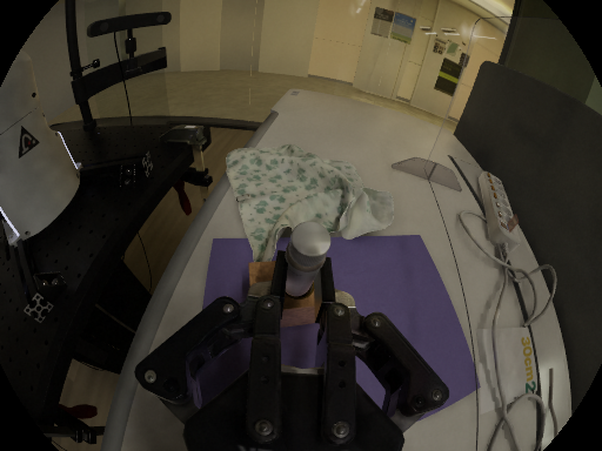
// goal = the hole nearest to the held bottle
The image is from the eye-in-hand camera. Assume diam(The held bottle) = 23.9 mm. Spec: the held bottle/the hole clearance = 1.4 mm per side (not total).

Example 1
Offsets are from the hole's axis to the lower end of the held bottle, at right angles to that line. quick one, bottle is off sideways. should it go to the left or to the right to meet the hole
to the right
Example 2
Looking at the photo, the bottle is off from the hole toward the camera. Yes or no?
Yes
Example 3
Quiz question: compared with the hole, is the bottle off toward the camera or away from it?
Toward it
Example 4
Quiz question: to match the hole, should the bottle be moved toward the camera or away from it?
Away from it
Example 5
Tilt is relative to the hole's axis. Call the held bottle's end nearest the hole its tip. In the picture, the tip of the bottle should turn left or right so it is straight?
right
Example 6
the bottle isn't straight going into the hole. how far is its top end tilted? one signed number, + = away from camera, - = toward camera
-10.2°
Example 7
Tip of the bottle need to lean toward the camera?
Yes
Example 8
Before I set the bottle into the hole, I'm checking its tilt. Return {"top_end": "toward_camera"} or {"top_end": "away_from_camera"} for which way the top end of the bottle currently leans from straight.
{"top_end": "toward_camera"}
